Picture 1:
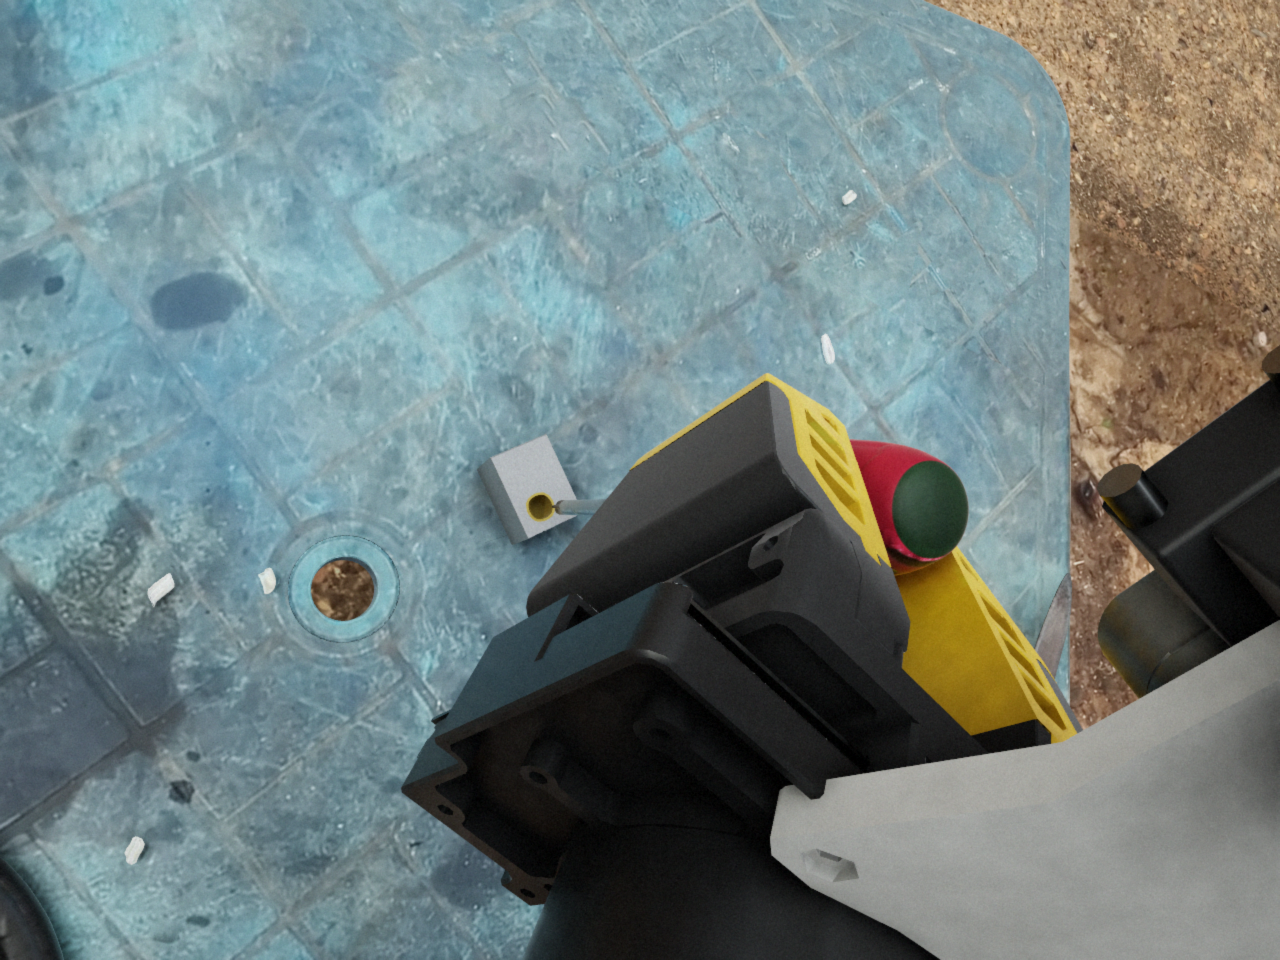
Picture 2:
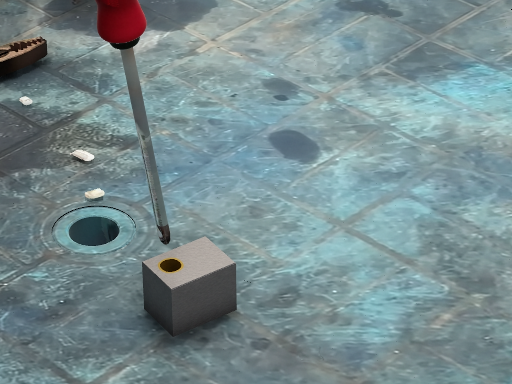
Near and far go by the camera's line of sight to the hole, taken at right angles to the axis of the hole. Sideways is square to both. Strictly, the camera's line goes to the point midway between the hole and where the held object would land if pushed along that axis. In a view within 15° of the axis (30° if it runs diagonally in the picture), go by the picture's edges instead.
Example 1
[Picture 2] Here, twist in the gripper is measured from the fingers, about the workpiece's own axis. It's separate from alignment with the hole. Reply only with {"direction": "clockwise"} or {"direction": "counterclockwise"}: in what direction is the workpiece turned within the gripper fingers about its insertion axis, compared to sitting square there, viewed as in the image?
{"direction": "clockwise"}

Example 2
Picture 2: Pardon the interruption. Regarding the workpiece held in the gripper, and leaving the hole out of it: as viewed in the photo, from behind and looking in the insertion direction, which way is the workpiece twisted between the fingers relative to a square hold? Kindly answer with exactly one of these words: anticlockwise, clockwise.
clockwise

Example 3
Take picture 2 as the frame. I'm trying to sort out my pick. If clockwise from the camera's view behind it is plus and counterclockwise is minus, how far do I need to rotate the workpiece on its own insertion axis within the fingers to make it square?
-14°

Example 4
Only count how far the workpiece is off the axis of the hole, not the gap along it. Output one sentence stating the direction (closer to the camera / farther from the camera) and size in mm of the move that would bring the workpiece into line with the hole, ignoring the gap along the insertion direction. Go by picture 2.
Move it 2.5 mm farther from the camera.

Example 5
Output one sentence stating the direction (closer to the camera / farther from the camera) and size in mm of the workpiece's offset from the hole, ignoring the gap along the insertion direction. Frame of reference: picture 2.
The workpiece is 2.5 mm closer to the camera.

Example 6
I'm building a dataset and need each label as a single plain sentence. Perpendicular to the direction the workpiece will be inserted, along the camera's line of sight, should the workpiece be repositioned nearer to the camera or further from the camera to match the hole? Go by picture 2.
It should be repositioned further from the camera.

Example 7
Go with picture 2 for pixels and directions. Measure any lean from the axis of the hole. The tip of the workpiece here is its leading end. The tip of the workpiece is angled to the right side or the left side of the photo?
It is angled to the right side.

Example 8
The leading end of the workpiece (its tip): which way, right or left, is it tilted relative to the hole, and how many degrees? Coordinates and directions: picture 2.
Right, 7°

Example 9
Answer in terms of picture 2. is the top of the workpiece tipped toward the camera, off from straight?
yes

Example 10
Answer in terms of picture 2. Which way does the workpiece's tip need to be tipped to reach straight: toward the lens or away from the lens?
Toward the lens, by 3°.

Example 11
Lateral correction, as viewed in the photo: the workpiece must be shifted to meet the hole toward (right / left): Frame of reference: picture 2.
Right

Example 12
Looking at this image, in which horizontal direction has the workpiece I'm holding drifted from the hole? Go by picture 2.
To the left.
